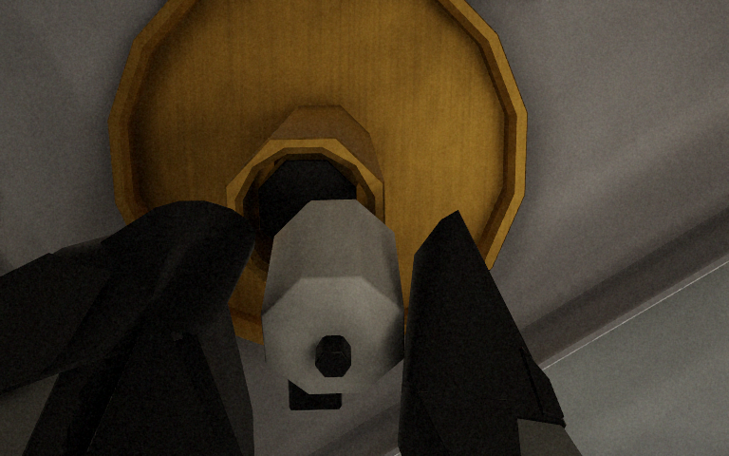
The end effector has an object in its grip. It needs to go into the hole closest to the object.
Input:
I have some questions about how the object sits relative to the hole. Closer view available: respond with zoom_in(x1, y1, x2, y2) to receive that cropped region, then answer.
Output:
zoom_in(170, 30, 510, 370)
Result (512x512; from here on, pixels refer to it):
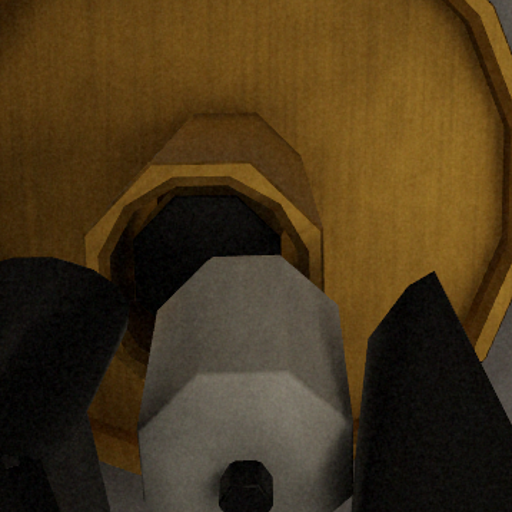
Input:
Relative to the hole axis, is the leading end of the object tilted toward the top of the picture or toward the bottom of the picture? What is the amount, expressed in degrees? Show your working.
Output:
Leading end at (249, 324)
20 mm back along its center line: (247, 449)
If it were straight, that would be at (246, 390)
The difference has a component of 61.6 px toward the bottom of the picture
At about 12.58 px/mm, that's 61.6 / 12.58 = 4.9 mm
Its back end leans asin(4.9 / 20) = 14° that way, so its leading end points toward the top of the picture
=> up, 14 degrees
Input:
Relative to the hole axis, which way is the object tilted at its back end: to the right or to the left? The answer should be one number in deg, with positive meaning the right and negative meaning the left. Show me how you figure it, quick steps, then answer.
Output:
Leading end at (249, 324)
20 mm back along its center line: (247, 449)
If it were straight, that would be at (246, 390)
The difference has a component of 0.3 px to the right
At about 13.2 px/mm, that's 0.3 / 13.2 = 0.0 mm
Its back end leans asin(0.0 / 20) = 0° that way
=> 0
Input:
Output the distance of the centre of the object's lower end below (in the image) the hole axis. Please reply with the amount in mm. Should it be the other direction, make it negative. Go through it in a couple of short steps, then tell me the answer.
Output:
Leading end at (249, 324), hole at (204, 281)
Gap along the axis ≈ 5.3 mm
Pushed straight in, it lands at (250, 311)
Its miss has a component of 29.8 px toward the bottom of the picture
Scale that way ≈ 10.14 px/mm
Offset = 29.8 / 10.14 = 2.9 mm
=> 2.9
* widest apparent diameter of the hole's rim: 202 px
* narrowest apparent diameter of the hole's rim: 194 px
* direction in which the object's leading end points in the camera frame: [-0.02, -0.46, 0.89]
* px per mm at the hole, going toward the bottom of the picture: 10.2
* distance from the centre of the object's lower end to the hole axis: 5.3 mm
